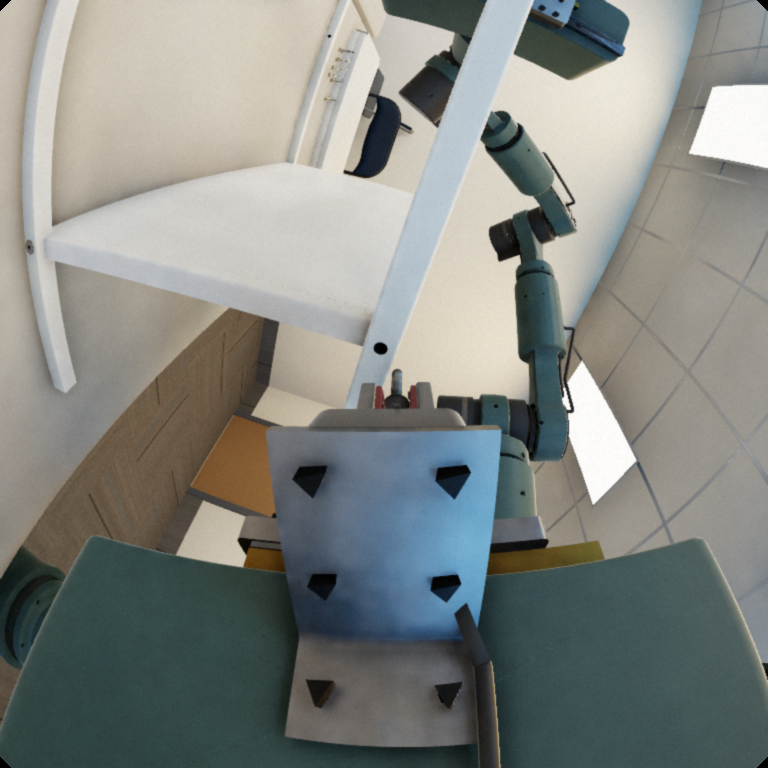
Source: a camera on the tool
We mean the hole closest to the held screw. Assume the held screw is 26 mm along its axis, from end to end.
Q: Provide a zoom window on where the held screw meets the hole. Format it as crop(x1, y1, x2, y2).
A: crop(340, 340, 450, 450)
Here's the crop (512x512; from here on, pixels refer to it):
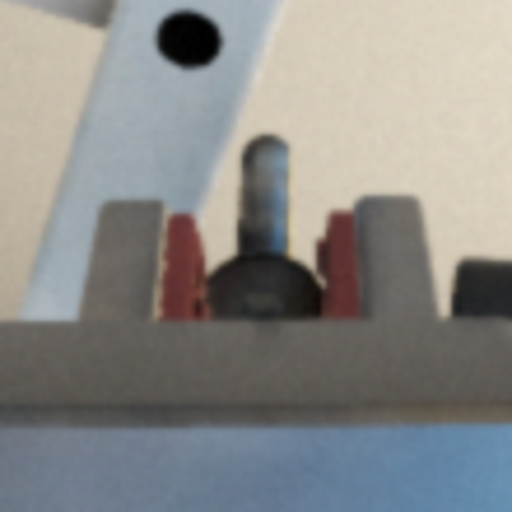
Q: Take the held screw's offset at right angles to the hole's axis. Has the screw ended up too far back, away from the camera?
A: Yes
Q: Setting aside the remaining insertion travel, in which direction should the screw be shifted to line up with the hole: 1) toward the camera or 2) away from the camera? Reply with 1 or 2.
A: 1
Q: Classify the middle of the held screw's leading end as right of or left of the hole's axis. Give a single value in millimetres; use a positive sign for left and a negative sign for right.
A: -9.3
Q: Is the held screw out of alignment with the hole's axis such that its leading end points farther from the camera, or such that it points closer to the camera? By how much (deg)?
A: 5° farther
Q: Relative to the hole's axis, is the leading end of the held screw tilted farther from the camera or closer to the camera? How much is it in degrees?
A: 5° farther
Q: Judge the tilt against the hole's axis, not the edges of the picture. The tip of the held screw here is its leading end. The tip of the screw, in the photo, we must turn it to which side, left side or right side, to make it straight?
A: right
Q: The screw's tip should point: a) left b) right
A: b
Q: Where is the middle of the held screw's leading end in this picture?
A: (267, 153)
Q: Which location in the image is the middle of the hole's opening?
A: (188, 39)
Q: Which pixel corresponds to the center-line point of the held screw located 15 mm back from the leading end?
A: (264, 238)
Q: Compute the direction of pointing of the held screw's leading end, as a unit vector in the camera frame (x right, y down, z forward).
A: [0.05, -0.51, 0.86]
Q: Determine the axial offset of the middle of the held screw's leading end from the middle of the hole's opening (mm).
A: 6.9
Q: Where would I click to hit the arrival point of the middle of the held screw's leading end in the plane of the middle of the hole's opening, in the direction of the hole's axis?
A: (272, 114)
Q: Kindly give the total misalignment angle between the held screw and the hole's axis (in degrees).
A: 6
